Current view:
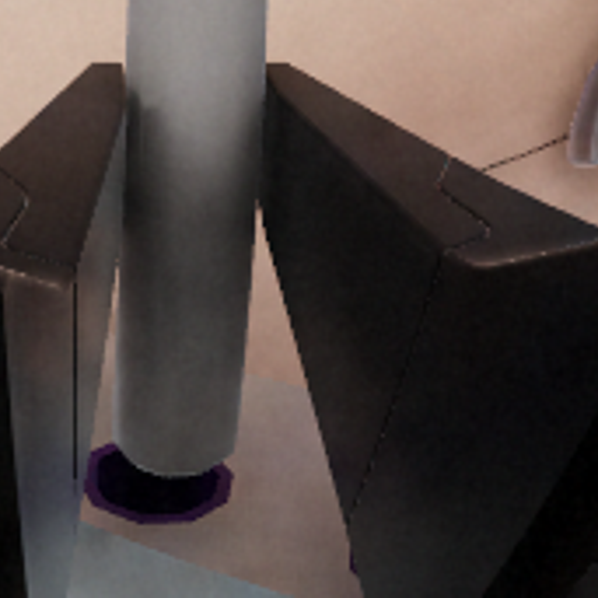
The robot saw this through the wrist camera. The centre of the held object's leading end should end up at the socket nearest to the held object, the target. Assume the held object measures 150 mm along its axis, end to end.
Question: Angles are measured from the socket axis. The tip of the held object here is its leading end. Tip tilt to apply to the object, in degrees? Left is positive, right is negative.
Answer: +1.5°
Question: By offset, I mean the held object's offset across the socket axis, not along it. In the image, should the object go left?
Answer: Yes
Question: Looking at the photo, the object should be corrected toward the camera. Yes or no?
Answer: No
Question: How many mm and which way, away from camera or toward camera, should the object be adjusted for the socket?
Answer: 2.2 mm away from the camera.
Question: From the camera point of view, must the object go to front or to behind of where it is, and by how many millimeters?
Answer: To behind, 2.2 mm
